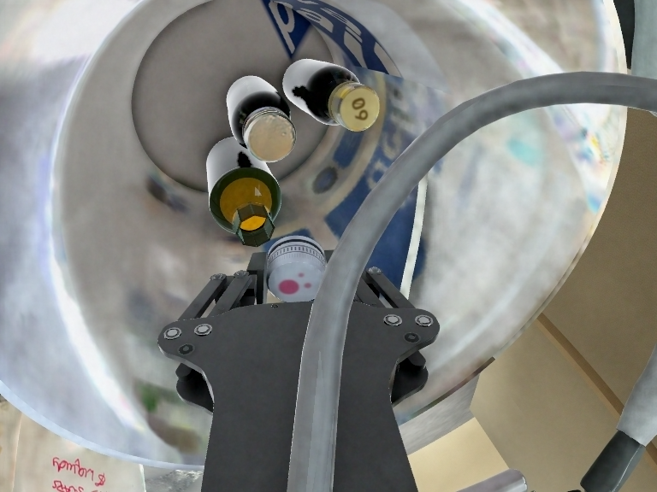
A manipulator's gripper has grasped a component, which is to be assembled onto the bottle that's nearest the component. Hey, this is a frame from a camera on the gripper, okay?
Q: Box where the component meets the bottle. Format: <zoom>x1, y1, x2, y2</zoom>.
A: <zoom>200, 170, 360, 330</zoom>
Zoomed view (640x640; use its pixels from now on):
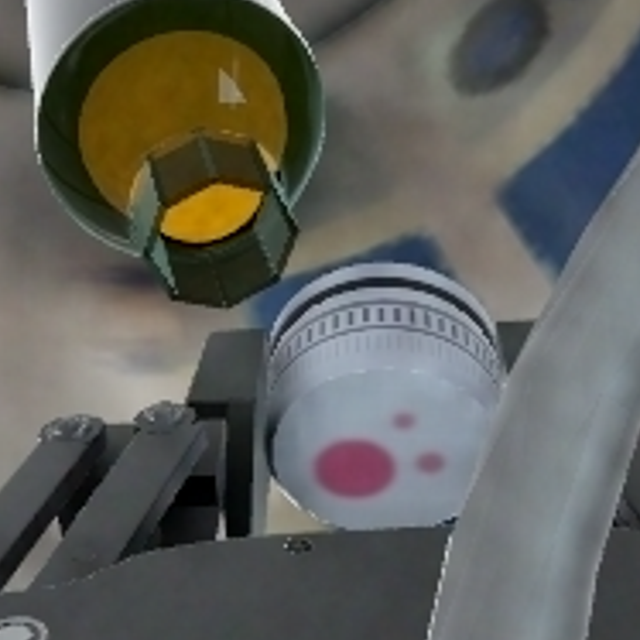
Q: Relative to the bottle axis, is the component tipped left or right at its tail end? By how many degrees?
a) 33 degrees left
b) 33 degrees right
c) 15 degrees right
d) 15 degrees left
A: d
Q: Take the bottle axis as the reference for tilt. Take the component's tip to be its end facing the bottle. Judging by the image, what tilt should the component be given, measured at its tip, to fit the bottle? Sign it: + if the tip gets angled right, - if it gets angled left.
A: -15°
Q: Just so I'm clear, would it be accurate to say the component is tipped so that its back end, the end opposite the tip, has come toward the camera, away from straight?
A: Yes
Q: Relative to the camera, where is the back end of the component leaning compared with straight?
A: Toward the camera
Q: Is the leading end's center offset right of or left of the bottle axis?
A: right
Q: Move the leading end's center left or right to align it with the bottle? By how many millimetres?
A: 15 mm left
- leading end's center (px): [383, 355]
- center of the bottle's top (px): [221, 244]
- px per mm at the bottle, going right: 6.8
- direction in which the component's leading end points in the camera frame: [-0.09, -0.60, 0.79]
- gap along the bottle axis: 35 mm
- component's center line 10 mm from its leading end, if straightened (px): [405, 404]
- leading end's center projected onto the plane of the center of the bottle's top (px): [319, 215]
